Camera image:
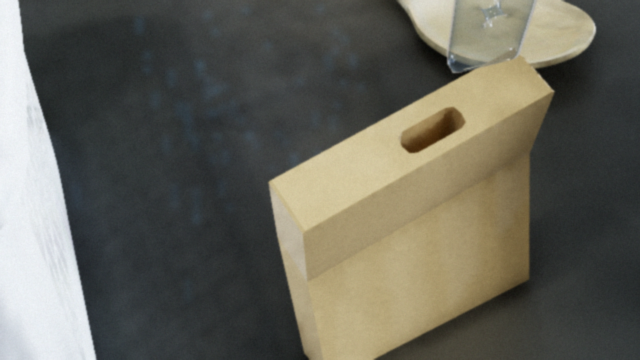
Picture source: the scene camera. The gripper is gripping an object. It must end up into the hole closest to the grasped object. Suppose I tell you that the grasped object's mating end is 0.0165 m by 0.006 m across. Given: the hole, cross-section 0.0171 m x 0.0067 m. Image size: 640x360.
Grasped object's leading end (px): [481, 58]
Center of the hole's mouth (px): [432, 129]
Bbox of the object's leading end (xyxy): [446, 41, 516, 75]
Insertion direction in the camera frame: [0.02, 0.46, 0.89]
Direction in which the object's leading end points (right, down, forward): [0.05, 0.33, 0.94]
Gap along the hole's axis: 20.2 mm
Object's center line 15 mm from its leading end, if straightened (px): [492, 15]
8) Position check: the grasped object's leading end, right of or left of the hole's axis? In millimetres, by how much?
7.5 mm right
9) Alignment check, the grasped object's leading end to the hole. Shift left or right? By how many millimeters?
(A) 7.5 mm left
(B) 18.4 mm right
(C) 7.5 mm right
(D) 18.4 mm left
A
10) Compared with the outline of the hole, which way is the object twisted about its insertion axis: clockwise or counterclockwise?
It's twisted clockwise.
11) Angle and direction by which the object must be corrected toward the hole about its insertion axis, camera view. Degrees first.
18° counterclockwise
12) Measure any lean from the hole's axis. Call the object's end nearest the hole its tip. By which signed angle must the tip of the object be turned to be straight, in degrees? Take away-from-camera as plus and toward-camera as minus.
-8°
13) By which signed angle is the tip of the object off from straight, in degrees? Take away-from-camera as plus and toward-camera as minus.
+8°
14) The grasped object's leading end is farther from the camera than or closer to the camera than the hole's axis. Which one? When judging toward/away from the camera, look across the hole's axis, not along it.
Farther
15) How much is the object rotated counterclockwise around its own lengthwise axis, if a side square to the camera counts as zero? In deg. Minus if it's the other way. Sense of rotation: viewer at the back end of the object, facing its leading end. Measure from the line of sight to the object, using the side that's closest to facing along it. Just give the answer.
+31
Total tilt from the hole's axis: 8°
